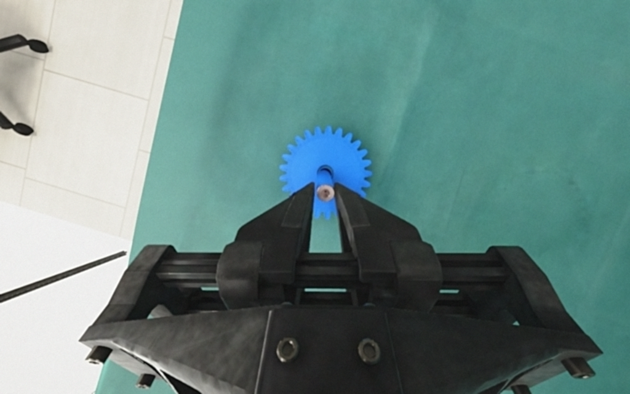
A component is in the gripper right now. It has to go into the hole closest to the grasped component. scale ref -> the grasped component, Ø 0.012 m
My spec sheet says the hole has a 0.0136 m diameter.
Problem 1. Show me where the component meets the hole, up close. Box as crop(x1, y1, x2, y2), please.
crop(270, 130, 370, 230)
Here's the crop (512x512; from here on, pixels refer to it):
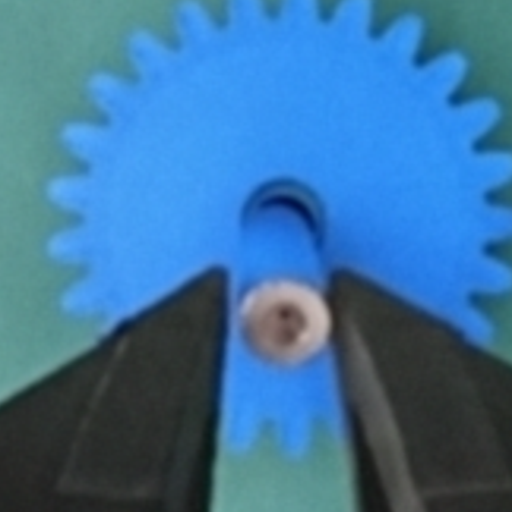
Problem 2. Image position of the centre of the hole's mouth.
(283, 221)
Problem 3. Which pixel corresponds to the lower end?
(275, 239)
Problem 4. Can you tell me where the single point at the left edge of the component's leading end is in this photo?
(239, 239)
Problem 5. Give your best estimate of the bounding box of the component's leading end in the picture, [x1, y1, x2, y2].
[239, 204, 310, 273]
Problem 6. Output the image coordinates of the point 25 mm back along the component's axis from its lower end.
(279, 275)
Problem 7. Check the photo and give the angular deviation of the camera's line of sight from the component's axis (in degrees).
12
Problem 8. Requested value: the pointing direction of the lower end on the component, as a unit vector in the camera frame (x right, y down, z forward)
[0.01, -0.30, 0.95]
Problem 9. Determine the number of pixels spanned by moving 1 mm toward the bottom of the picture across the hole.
5.9
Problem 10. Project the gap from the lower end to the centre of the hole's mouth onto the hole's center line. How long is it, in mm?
Can't tell exactly from nearly end-on: roughly 0 to 14 mm. A side view would help.
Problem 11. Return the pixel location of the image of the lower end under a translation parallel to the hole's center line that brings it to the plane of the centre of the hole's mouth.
(275, 239)
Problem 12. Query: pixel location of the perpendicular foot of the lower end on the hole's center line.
(283, 220)
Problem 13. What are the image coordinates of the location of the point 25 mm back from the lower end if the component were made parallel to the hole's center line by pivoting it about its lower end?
(274, 237)
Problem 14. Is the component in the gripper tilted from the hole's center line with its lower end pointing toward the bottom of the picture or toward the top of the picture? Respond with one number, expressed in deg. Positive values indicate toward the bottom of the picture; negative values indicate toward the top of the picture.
-13
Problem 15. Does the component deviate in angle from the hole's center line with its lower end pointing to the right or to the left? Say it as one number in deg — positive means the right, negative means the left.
-2
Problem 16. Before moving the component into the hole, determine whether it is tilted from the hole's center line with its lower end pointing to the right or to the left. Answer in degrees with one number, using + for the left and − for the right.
+2
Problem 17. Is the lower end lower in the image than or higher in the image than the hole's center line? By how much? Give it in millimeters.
3.1 mm lower
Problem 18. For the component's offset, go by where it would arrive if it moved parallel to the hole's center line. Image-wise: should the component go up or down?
Up
